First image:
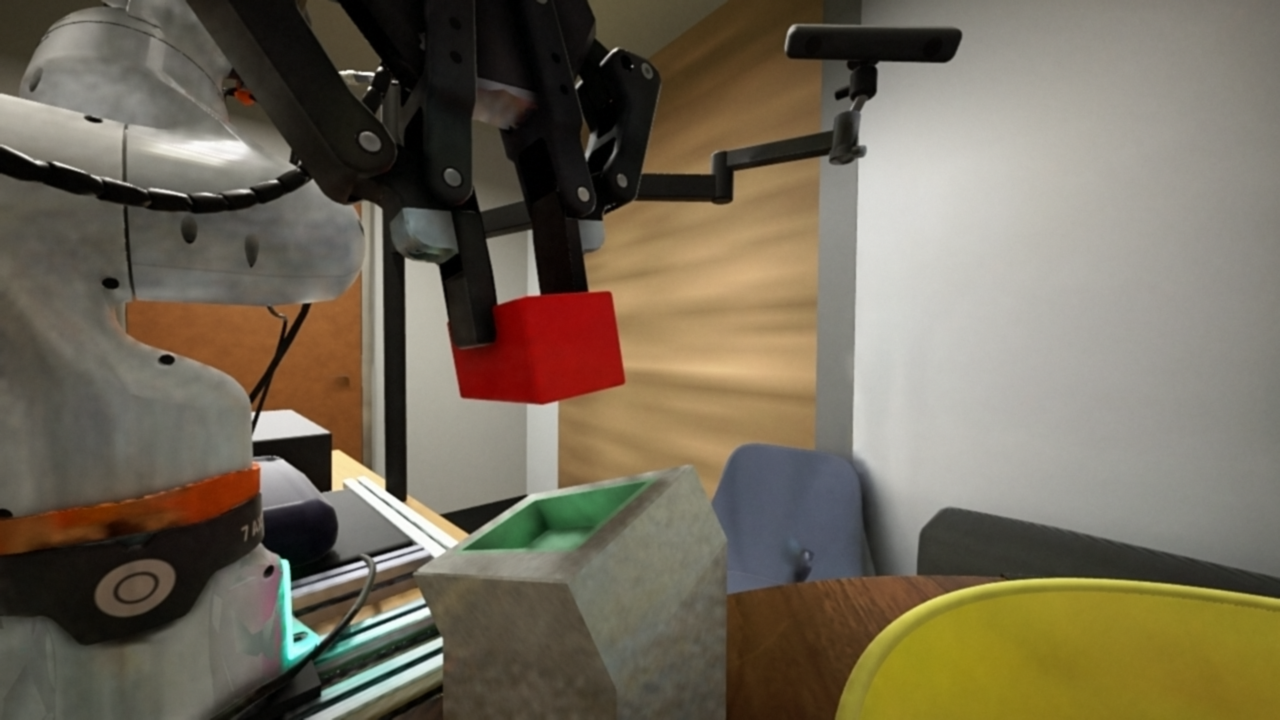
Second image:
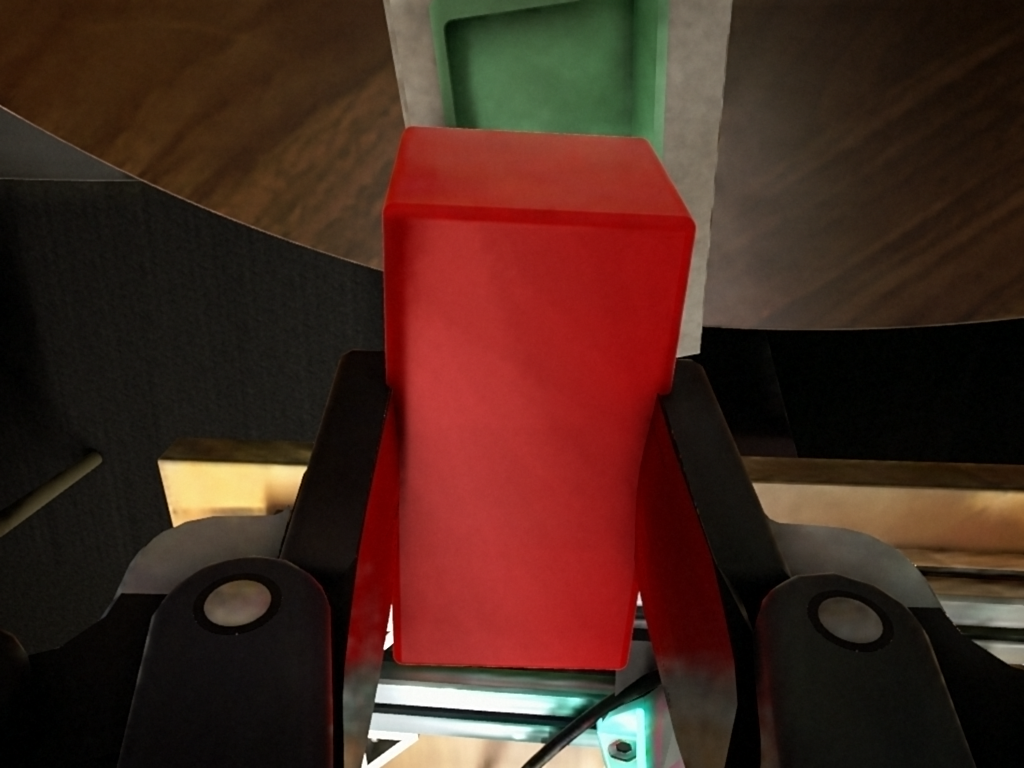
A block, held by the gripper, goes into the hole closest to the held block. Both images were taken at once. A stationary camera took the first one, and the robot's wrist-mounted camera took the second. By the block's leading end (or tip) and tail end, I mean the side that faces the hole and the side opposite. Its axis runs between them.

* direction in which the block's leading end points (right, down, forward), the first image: [0.14, 0.99, 0.07]
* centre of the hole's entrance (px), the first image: x=548, y=518
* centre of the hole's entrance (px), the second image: x=560, y=190

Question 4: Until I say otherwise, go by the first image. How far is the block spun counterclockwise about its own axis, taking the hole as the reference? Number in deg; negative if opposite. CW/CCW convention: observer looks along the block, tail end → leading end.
-9
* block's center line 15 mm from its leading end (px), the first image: x=529, y=347
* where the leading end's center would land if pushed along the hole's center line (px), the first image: x=582, y=493
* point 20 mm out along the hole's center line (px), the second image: x=590, y=262
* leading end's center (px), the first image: x=536, y=392

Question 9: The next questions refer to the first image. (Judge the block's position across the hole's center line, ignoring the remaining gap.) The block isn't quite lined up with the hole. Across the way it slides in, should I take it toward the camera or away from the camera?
toward

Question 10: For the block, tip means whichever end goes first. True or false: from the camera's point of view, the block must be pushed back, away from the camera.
False
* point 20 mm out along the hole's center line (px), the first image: x=521, y=459
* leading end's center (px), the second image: x=515, y=351
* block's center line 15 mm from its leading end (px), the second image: x=518, y=410
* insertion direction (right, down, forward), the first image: [0.41, 0.91, 0.02]

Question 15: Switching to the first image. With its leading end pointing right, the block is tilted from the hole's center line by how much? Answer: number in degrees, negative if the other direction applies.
-15

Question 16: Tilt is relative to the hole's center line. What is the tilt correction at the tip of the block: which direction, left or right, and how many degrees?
Right, 15°
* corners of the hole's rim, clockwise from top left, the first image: x=460, y=550, x=534, y=500, x=648, y=481, x=571, y=546
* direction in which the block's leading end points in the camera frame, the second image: [-0.02, -0.51, 0.86]
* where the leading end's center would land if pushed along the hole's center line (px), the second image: x=472, y=202

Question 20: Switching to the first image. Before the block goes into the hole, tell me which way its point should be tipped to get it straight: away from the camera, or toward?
Toward

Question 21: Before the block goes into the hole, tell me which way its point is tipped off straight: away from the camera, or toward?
Away

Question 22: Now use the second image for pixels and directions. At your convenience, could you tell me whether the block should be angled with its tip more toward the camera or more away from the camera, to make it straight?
Toward

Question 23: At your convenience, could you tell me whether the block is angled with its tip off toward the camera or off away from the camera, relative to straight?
Away
